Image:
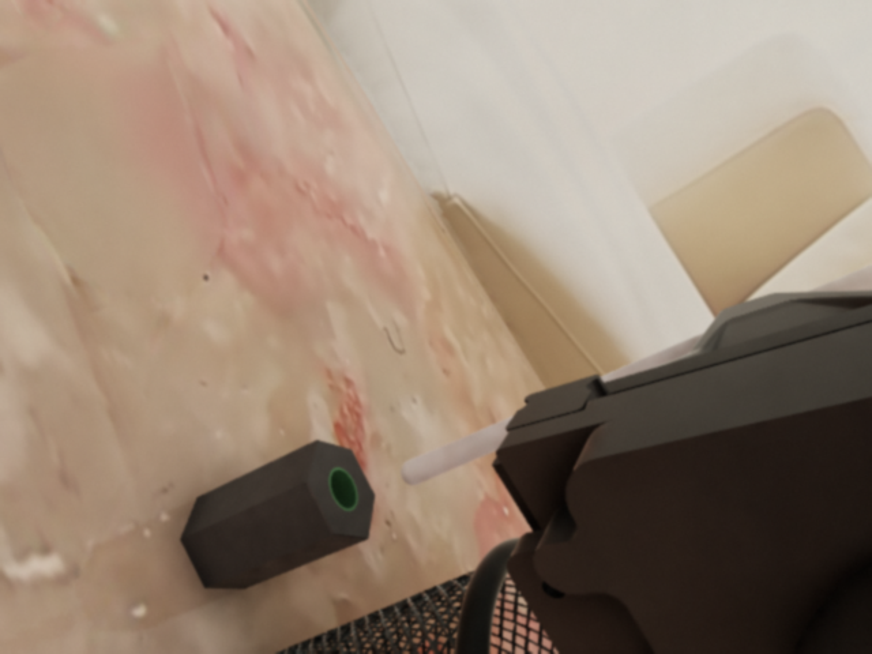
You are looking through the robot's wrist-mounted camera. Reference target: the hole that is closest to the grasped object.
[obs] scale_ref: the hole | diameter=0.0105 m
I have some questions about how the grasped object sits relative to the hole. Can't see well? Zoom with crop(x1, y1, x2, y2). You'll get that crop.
crop(280, 380, 510, 610)
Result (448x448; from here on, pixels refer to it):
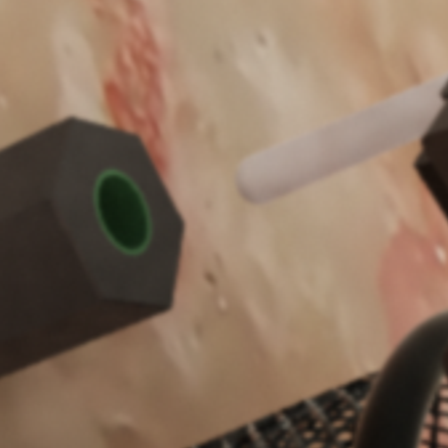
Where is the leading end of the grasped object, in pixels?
[239, 187]
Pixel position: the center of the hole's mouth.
[123, 211]
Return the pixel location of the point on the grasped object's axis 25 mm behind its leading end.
[407, 116]
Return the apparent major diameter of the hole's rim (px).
79 px
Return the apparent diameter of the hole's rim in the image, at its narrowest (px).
43 px
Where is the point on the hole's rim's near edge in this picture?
[102, 220]
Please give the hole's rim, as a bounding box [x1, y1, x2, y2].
[98, 174, 147, 249]
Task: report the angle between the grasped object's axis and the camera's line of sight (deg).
61°
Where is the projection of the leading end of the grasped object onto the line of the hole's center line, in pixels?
[239, 160]
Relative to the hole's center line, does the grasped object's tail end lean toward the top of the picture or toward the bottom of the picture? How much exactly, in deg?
0°
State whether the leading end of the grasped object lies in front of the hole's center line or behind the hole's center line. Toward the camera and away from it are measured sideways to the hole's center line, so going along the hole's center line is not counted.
In front
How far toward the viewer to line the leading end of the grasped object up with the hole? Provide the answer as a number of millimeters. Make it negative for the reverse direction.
-3
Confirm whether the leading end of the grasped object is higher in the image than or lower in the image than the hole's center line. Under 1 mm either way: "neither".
Lower
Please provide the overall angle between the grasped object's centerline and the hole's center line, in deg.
0°
